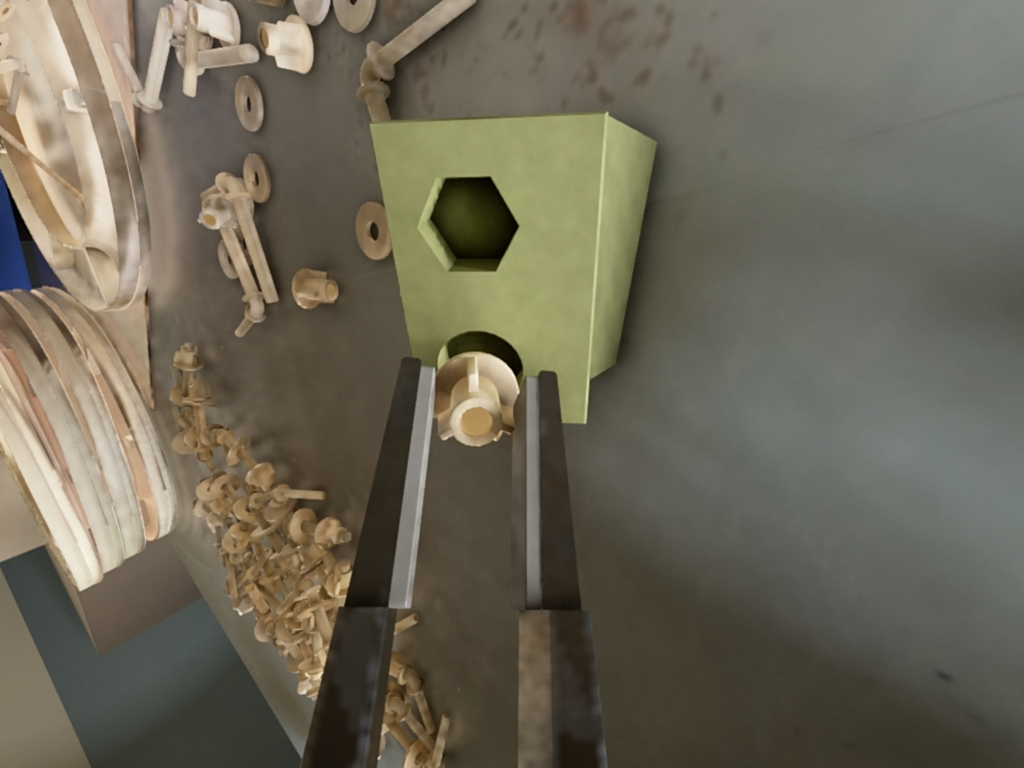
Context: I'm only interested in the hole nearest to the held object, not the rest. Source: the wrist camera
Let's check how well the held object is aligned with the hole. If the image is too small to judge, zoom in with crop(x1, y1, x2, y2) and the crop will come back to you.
crop(360, 260, 550, 450)
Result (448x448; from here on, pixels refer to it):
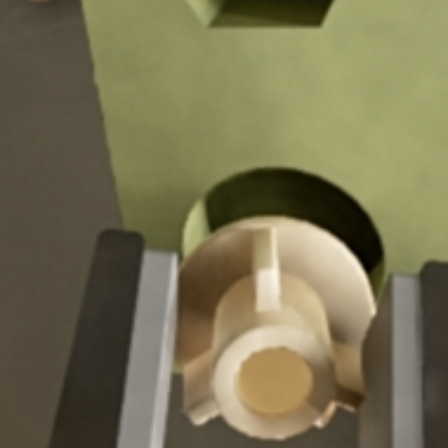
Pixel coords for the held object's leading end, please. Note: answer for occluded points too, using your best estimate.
(270, 315)
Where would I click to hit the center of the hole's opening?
(283, 259)
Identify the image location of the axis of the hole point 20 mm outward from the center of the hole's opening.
(251, 356)
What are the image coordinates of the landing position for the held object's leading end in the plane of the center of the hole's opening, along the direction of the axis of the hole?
(283, 276)
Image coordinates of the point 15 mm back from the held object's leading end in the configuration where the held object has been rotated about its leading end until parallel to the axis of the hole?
(244, 395)
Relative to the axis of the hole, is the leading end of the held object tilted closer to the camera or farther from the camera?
farther
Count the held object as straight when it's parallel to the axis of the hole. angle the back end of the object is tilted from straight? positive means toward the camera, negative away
+15°
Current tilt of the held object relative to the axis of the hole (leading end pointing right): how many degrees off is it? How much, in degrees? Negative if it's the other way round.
-7
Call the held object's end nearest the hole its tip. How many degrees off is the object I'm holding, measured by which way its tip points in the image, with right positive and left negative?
-7°
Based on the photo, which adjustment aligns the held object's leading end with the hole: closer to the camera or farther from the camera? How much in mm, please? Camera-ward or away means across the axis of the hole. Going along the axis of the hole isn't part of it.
closer, 2.3 mm
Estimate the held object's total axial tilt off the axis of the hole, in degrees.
17 degrees
